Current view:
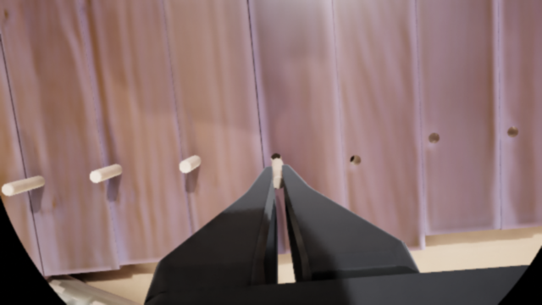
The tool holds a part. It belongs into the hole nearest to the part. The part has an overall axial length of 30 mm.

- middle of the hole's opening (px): [276, 158]
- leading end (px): [277, 163]
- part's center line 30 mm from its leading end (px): [278, 182]
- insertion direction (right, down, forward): [0.00, -0.11, 0.99]
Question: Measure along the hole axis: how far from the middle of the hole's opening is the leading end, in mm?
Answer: Hard to tell when looking along the axis: about 0 to 16 mm. A look from the side would settle it.
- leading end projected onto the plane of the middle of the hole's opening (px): [277, 162]
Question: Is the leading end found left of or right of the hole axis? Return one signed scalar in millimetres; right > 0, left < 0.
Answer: 0.4
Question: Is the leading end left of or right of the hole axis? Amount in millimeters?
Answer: right, 0.4 mm
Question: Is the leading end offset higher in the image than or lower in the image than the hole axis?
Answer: lower
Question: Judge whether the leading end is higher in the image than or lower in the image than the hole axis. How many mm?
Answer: lower, 1.7 mm
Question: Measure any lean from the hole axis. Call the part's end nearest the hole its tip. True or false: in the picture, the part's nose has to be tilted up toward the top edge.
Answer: False
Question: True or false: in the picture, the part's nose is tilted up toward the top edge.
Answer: True
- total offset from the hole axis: 1.8 mm
